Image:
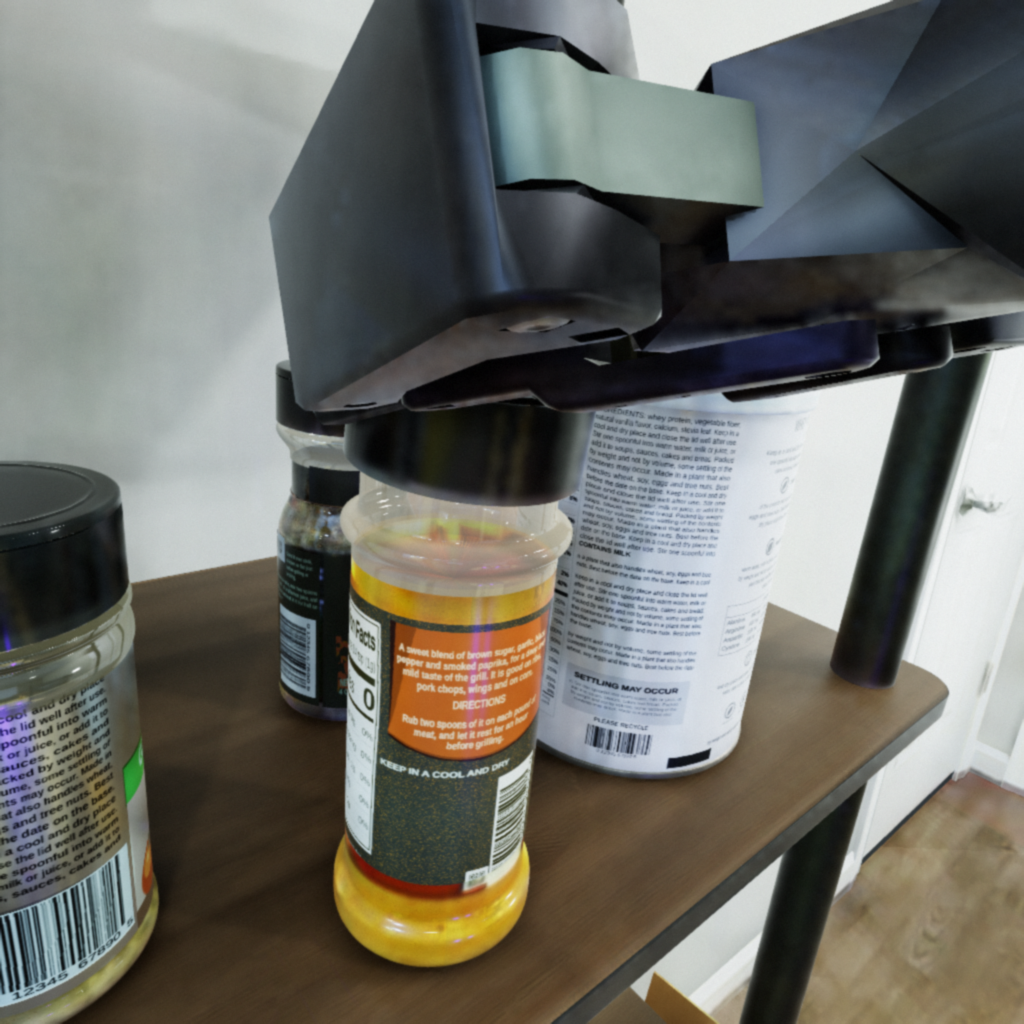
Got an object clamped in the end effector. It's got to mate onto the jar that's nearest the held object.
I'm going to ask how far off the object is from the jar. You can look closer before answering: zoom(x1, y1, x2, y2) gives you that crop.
zoom(250, 280, 600, 630)
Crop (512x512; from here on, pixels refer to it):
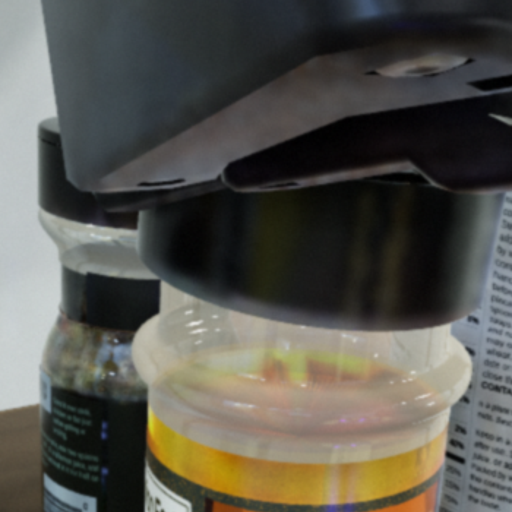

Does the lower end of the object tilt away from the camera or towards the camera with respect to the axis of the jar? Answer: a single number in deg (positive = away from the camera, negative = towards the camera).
+3

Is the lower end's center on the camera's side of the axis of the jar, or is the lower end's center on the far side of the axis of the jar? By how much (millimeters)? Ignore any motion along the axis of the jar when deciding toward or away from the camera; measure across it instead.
0.0 mm

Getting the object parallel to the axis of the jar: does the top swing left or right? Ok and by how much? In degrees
4 deg left

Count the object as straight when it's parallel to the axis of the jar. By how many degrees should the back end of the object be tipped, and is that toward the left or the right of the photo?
4°, toward the left.

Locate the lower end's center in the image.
(313, 264)

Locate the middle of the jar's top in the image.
(305, 332)

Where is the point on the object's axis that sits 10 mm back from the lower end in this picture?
(322, 203)

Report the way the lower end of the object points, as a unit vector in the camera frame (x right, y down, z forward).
[-0.16, 0.92, 0.36]

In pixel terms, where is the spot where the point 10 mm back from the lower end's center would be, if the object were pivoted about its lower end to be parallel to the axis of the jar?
(318, 202)

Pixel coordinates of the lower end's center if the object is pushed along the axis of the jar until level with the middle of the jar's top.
(308, 332)

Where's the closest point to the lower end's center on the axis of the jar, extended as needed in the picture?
(310, 264)
